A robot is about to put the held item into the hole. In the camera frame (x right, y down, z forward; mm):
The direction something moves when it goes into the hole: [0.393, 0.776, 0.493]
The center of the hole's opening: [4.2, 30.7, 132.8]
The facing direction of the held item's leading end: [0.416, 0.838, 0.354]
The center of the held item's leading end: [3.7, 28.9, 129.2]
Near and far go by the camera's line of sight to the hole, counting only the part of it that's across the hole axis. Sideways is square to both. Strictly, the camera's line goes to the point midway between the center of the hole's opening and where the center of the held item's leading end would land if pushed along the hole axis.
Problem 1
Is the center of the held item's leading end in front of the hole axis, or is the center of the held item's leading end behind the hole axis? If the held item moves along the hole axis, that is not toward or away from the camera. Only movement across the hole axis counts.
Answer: in front
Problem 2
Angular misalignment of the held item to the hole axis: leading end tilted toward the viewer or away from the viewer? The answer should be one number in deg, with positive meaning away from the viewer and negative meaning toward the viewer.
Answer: -8.8
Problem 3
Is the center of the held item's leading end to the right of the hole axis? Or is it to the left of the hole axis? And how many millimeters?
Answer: 0 mm
